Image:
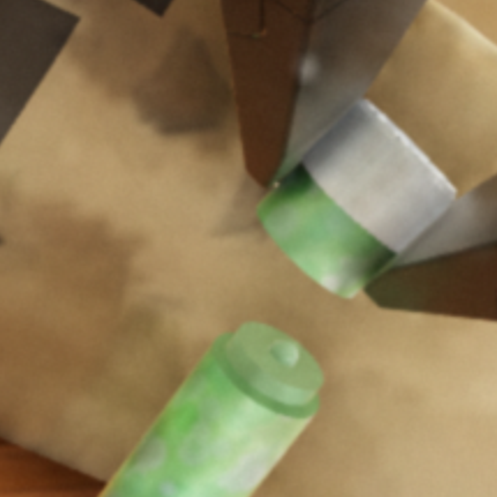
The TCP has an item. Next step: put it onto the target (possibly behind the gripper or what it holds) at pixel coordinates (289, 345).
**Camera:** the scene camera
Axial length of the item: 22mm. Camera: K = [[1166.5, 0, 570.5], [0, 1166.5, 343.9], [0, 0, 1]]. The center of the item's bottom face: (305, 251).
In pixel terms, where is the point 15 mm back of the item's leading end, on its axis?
(380, 178)

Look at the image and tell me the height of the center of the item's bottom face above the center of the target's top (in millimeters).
14.6

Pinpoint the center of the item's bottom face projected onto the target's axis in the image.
(347, 273)

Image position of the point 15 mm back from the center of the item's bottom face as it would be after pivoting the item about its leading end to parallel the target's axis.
(368, 171)

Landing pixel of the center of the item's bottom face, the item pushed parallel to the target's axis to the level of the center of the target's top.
(248, 324)

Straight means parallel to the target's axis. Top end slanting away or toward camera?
away

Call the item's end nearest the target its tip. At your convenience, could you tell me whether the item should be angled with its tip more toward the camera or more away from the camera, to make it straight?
Away

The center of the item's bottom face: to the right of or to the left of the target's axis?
Left

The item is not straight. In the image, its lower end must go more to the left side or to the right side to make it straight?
right

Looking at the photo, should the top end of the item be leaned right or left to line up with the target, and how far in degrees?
Left, 7°

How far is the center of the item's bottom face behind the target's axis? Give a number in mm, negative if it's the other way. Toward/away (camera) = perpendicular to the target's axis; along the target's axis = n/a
-2.8

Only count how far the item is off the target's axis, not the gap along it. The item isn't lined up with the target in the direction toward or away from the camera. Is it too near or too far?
Too near
